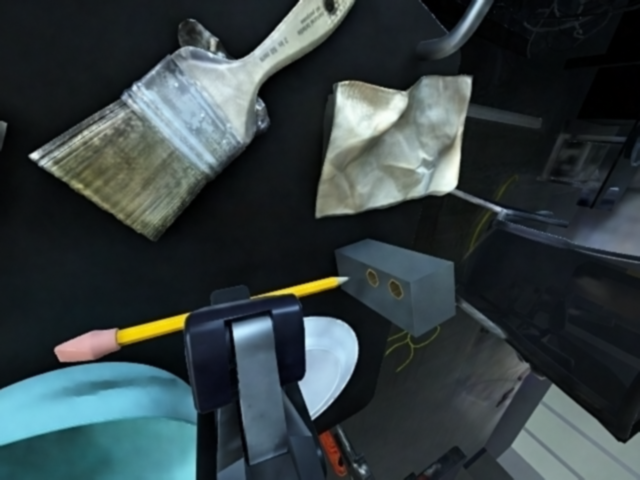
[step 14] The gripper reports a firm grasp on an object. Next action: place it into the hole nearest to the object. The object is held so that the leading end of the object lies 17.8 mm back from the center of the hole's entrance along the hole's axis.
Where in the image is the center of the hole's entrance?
(372, 278)
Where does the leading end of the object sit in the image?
(350, 277)
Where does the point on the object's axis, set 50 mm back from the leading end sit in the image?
(289, 293)
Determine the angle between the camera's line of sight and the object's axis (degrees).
57.8 deg
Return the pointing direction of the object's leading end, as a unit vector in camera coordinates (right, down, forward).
[0.88, -0.15, 0.46]
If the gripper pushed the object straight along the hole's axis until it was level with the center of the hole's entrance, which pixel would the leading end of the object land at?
(369, 270)
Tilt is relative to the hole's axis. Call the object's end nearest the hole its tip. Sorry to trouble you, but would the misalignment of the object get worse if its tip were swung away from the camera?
Yes
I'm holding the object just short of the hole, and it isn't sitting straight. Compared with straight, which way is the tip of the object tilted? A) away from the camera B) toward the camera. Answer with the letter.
A
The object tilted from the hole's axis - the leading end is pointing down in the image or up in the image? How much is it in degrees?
Down, 6.1 deg
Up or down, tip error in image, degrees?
Down 6.1°
